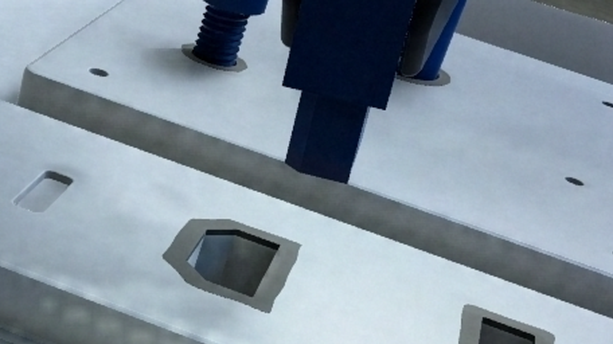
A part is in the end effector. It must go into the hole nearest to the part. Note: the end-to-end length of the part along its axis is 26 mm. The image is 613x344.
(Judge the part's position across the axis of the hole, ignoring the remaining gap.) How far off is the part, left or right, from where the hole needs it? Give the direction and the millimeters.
6.5 mm right
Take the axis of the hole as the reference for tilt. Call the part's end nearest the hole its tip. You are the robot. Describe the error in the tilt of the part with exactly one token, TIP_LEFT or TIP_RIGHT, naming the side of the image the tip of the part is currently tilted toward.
TIP_RIGHT
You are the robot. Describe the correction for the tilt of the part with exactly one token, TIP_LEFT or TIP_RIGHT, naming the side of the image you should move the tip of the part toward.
TIP_LEFT
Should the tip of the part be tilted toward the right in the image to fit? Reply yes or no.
no
